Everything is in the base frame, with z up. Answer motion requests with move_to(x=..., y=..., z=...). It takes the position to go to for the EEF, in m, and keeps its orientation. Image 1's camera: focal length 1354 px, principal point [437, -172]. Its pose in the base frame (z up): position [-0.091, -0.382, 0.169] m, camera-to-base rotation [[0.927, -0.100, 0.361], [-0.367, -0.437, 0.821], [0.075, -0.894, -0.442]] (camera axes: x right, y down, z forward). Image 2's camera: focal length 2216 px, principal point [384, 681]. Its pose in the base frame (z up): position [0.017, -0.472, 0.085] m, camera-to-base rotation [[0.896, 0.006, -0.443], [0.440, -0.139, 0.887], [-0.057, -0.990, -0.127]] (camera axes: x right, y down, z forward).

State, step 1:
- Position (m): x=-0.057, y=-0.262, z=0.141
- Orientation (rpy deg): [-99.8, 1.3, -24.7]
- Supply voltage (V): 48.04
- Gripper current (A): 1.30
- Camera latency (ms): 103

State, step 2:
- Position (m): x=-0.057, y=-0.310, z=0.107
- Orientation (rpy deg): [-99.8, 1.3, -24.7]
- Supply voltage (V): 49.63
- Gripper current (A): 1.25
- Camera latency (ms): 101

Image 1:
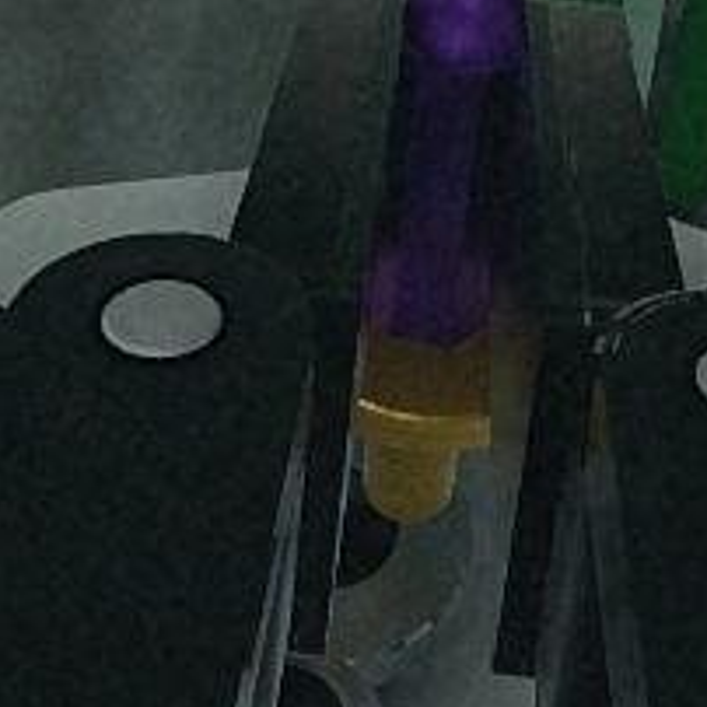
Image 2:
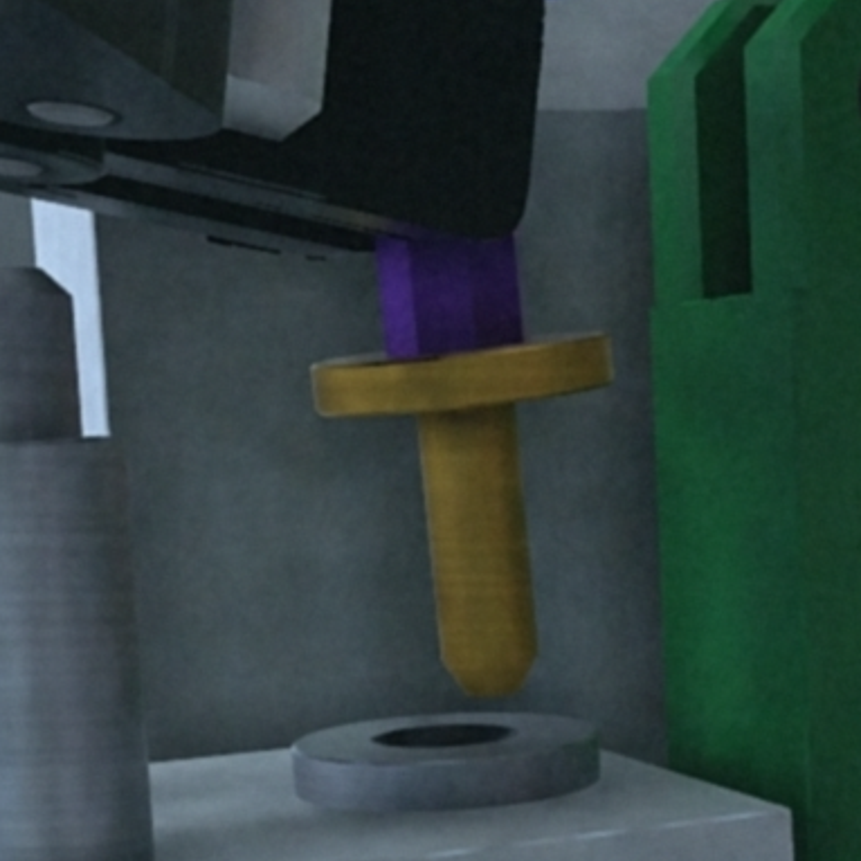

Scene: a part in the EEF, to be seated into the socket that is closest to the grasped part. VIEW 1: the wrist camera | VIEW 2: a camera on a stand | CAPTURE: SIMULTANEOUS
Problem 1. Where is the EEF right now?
x=-0.057, y=-0.310, z=0.107

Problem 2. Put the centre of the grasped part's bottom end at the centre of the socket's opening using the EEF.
move_to(x=-0.063, y=-0.307, z=0.103)

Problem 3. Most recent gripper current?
1.25 A
